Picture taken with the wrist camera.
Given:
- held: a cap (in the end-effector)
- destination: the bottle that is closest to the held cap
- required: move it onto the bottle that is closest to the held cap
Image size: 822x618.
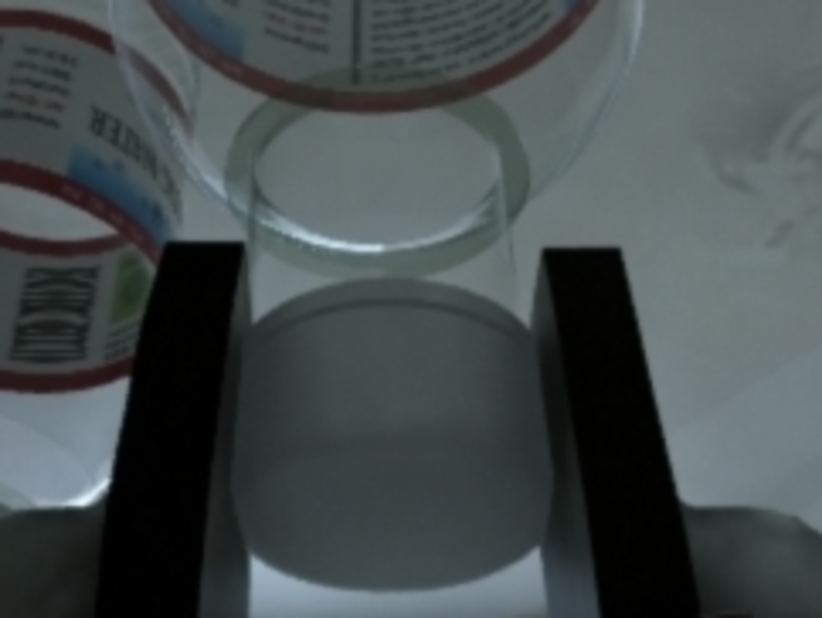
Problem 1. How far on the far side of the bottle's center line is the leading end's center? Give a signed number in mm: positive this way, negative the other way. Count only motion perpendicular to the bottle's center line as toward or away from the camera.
5.1
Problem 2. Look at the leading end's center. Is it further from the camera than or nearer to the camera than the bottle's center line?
further
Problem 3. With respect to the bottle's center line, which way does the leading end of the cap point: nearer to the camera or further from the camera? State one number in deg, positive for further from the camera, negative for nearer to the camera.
4.8
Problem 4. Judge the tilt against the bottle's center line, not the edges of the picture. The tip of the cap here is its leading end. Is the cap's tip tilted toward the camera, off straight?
No.
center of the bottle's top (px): (377, 190)
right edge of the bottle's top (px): (531, 185)
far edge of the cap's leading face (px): (392, 471)
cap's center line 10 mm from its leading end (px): (392, 478)
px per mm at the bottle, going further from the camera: 7.0
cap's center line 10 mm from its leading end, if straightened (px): (394, 483)
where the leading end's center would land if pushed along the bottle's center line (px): (382, 225)
